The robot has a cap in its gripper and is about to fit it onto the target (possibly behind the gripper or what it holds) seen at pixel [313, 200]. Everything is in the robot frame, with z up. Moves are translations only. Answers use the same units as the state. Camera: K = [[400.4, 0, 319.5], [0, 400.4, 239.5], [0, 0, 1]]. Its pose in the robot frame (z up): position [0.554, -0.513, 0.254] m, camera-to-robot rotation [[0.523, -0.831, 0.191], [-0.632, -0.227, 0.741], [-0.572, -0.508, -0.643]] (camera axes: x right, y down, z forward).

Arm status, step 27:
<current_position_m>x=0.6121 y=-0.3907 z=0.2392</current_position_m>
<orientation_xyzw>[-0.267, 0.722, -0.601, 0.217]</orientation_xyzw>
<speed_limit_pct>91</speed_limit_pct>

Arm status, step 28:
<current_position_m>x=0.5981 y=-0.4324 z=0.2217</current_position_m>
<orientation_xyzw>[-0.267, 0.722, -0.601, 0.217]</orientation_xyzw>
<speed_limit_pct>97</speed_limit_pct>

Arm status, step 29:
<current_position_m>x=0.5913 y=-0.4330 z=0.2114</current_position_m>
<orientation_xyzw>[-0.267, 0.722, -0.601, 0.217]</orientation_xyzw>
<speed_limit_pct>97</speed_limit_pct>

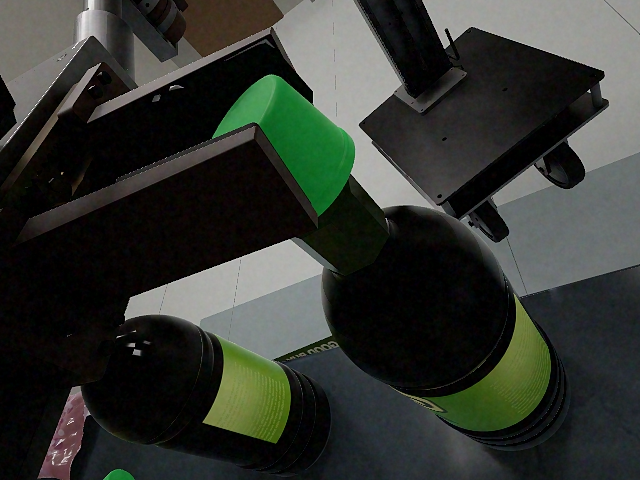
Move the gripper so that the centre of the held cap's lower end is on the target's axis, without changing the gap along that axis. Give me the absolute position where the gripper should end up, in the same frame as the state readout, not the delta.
x=0.5875 y=-0.4327 z=0.2114
